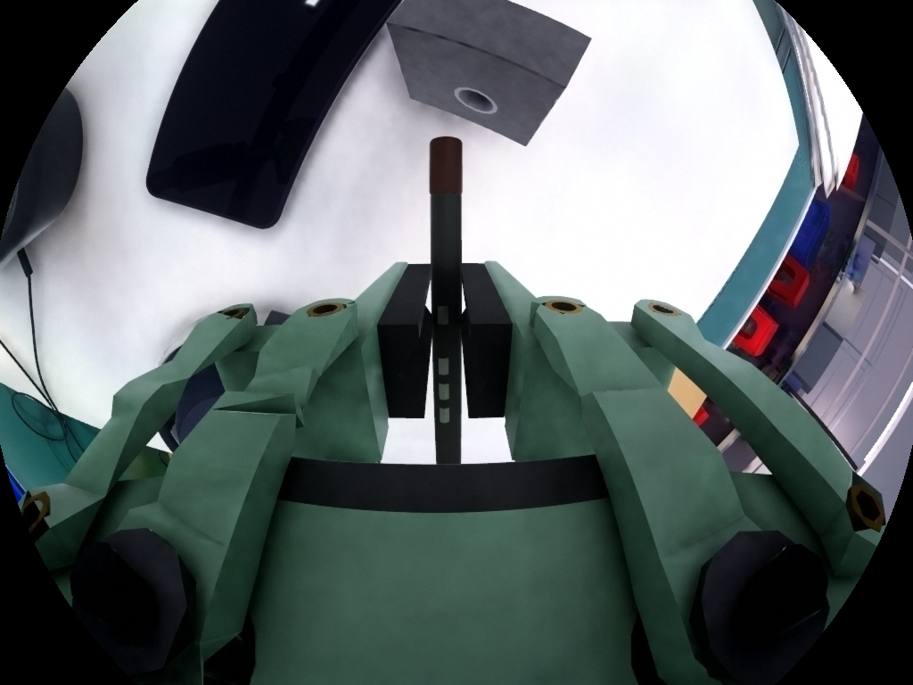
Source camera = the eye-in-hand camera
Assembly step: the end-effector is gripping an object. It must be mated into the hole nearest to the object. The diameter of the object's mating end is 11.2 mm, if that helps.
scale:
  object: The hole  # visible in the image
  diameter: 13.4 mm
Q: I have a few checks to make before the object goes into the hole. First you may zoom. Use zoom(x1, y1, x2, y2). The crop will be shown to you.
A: zoom(300, 10, 540, 250)
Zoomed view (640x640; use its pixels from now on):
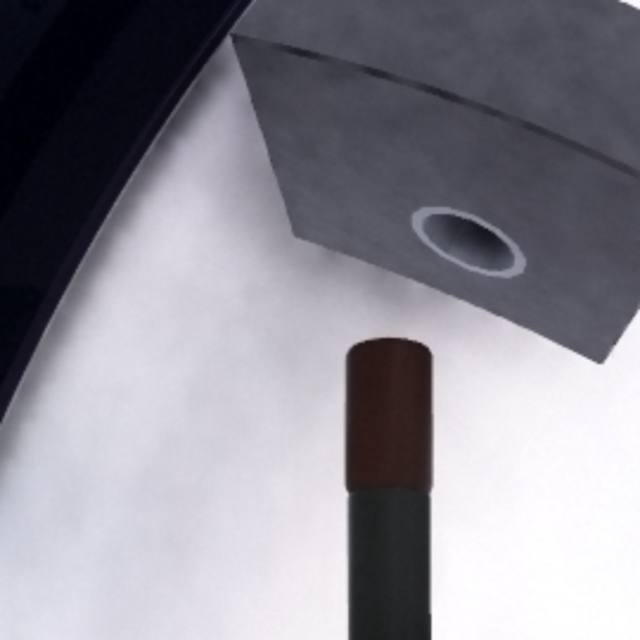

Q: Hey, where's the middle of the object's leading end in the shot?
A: [389, 348]

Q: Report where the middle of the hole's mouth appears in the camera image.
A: [468, 242]

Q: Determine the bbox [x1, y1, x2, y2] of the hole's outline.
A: [422, 213, 514, 270]

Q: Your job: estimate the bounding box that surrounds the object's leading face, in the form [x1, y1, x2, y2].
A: [345, 333, 432, 361]

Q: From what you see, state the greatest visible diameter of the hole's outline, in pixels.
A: 101 px

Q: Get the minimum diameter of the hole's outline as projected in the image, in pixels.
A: 41 px

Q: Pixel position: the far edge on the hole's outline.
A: [457, 260]

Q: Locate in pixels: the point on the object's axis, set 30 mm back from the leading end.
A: [389, 572]

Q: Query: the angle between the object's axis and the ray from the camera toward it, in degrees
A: 70°

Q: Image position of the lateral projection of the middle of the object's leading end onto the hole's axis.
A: [405, 355]

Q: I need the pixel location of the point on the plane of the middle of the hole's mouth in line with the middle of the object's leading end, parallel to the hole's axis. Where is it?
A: [452, 235]
